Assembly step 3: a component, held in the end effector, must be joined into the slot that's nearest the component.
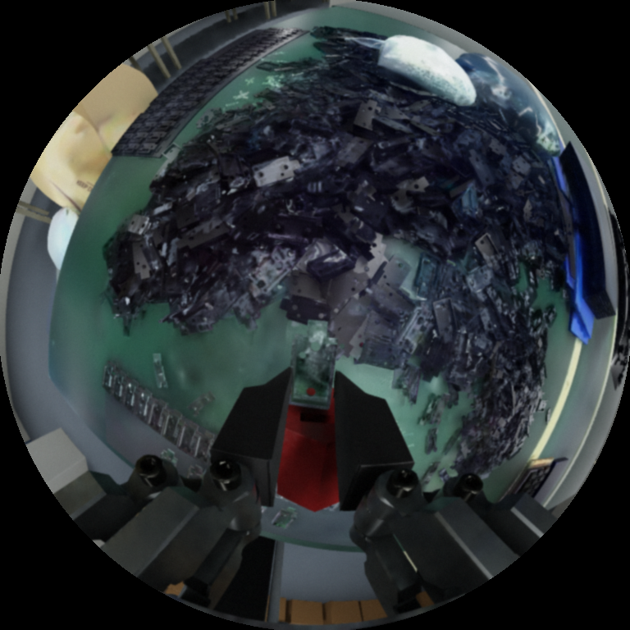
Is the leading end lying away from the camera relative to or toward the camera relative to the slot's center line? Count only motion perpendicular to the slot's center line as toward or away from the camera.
Away
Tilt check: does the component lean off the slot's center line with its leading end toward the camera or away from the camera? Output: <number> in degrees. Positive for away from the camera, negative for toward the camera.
0.4
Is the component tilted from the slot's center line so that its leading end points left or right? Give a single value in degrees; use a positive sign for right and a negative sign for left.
0.5
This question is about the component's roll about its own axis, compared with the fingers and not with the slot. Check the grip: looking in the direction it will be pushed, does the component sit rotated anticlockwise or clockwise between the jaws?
It sits rotated clockwise between the jaws.
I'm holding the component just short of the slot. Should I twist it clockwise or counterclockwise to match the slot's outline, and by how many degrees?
Counterclockwise, 8.5 degrees.
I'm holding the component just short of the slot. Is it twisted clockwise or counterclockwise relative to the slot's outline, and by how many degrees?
Clockwise, 8.5 degrees.
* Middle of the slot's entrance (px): (323, 418)
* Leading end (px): (309, 404)
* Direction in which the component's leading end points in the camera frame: [-0.10, 1.00, 0.02]
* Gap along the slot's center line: 5 mm
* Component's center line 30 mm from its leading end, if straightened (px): (316, 339)
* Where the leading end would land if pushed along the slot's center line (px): (308, 413)
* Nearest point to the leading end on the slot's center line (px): (324, 409)
